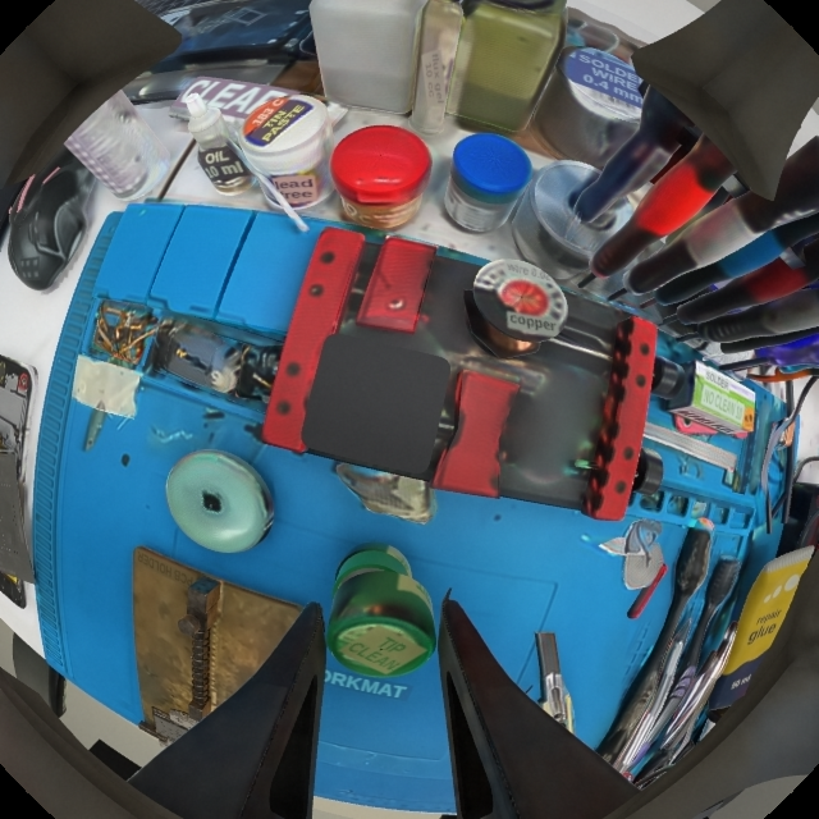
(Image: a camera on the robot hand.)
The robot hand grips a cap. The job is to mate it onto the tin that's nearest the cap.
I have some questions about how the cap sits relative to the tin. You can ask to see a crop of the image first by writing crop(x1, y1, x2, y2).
crop(260, 520, 460, 720)
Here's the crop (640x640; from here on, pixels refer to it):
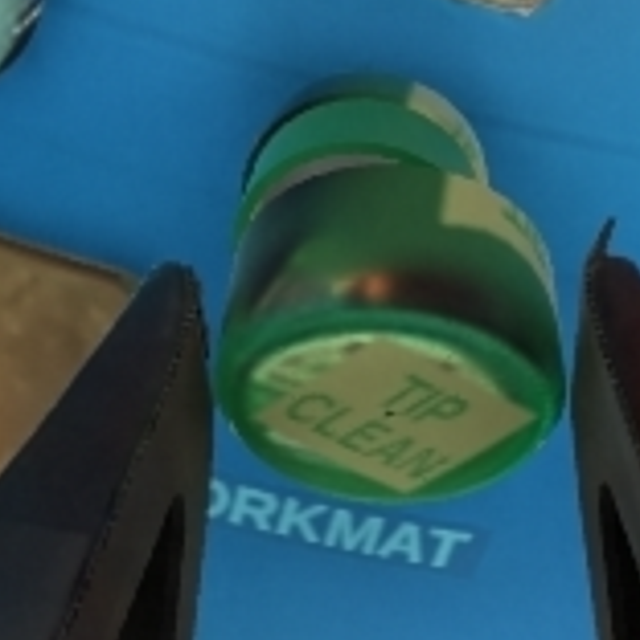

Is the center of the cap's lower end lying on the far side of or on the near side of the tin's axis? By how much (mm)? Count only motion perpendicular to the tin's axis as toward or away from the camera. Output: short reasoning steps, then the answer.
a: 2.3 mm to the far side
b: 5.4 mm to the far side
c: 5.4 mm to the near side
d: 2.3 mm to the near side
Leading end at (392, 284), tin at (358, 256)
Gap along the axis ≈ 10.1 mm
Pushed straight on, it lands at (395, 240)
Its miss has a component of 19.1 px to the near side
Scale that way ≈ 8.44 px/mm
Offset = 19.1 / 8.44 = 2.3 mm
Answer: d

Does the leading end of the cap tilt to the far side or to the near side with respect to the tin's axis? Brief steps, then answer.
Leading end at (392, 284)
10 mm back along its center line: (390, 357)
If it were straight, that would be at (389, 334)
The difference has a component of 25.2 px to the far side
At about 9.37 px/mm, that's 25.2 / 9.37 = 2.7 mm
Its rear end leans asin(2.7 / 10) = 16° that way, so its leading end points to the near side
Answer: near side

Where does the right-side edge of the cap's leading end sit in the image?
(550, 291)

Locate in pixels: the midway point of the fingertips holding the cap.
(392, 306)

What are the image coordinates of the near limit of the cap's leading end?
(405, 164)

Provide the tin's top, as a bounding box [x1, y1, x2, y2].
[231, 140, 488, 362]

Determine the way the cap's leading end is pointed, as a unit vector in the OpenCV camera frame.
[-0.04, -0.21, 0.98]
